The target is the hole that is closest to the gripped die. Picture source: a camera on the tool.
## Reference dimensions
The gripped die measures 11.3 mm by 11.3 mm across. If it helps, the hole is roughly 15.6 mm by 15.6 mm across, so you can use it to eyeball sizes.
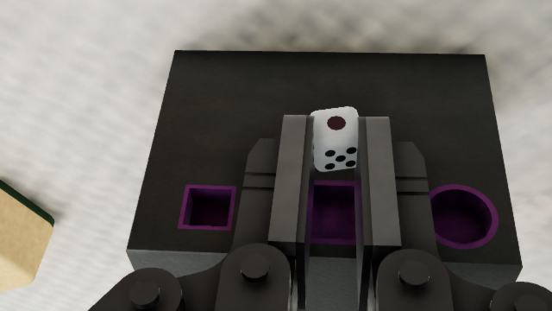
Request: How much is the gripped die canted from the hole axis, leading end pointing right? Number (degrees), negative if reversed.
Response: 0.3

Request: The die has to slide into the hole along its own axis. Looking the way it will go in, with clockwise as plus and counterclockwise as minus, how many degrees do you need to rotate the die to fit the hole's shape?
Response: +11.6°

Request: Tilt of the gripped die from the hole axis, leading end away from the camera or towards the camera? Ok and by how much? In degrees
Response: 0.5° away

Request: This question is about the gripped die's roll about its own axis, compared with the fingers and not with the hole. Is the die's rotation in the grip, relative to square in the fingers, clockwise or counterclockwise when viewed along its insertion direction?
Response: Counterclockwise

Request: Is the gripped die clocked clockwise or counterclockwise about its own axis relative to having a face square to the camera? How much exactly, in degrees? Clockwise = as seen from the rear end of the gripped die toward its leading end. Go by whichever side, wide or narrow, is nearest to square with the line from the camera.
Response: 11.9° counterclockwise

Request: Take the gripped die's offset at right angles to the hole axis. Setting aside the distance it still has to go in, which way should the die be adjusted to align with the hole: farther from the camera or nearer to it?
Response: Nearer

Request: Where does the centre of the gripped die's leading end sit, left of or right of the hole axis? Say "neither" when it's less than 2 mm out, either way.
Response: neither
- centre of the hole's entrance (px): (331, 211)
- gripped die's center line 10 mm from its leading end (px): (336, 126)
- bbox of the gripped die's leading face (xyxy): [308, 133, 363, 176]
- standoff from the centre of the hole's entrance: 15.6 mm
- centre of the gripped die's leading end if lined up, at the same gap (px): (332, 173)
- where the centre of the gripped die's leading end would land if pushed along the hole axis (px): (334, 193)
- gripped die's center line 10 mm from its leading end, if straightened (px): (336, 126)
